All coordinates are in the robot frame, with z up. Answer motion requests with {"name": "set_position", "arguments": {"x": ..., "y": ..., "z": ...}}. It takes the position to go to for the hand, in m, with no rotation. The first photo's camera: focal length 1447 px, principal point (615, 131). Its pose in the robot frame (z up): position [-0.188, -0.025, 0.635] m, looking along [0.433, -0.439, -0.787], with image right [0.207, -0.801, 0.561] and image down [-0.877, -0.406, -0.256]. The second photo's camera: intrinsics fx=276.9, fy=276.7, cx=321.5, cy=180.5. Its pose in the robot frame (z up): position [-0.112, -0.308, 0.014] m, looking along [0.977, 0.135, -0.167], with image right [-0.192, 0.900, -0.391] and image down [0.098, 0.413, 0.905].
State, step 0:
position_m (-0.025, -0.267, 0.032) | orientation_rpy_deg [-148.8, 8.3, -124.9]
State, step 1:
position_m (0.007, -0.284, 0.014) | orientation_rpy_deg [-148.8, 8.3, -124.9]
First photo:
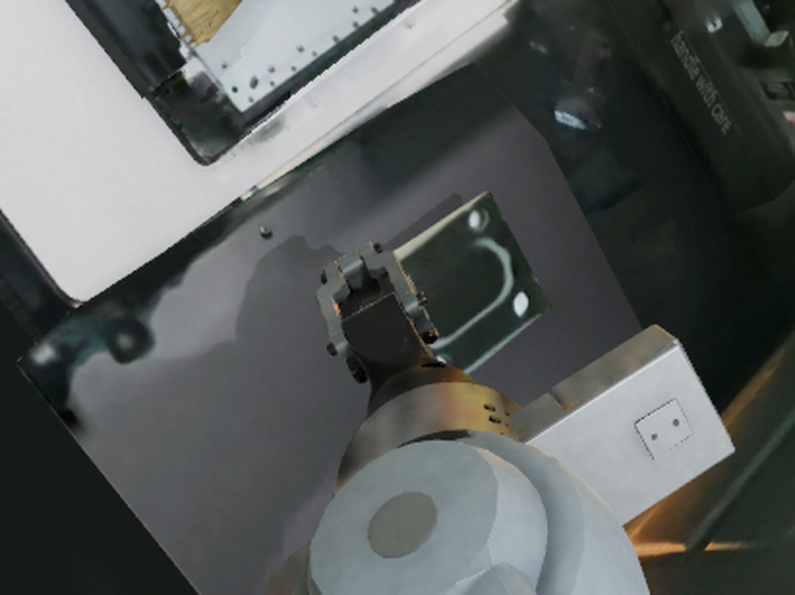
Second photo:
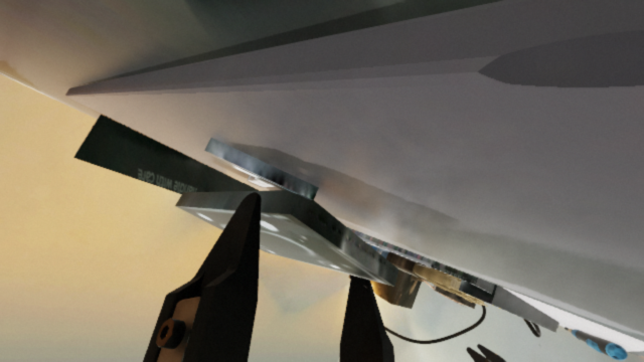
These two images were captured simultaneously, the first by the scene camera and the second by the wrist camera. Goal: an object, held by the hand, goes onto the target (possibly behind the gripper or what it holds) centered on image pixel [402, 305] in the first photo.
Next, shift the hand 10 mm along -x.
{"name": "set_position", "arguments": {"x": -0.003, "y": -0.284, "z": 0.014}}
